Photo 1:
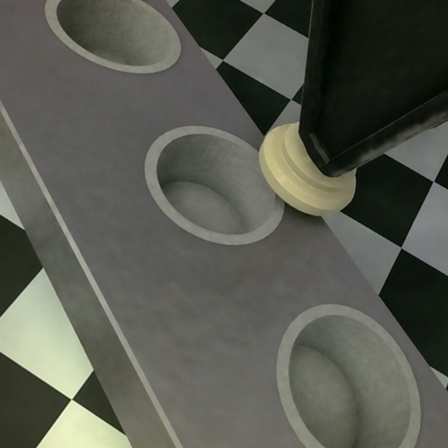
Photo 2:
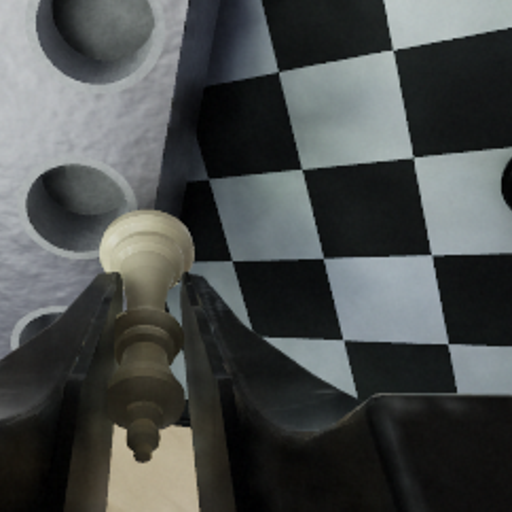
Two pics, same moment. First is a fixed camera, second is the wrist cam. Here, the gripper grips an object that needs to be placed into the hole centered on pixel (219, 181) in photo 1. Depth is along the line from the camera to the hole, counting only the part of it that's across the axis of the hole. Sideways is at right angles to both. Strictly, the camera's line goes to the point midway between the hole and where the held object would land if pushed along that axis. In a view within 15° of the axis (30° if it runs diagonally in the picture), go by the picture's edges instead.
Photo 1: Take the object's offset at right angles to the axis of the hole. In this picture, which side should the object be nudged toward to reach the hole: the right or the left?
It should be nudged toward the left.
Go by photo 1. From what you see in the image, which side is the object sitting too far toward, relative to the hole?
The right
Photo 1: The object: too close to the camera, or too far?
Too far
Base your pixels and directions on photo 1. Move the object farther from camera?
No
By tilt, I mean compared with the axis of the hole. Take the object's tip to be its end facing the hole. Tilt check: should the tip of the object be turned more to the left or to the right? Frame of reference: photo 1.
right
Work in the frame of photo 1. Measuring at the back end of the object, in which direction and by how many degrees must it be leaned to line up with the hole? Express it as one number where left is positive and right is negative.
+2°
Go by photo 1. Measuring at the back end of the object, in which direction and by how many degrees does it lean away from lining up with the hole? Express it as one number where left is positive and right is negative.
-2°
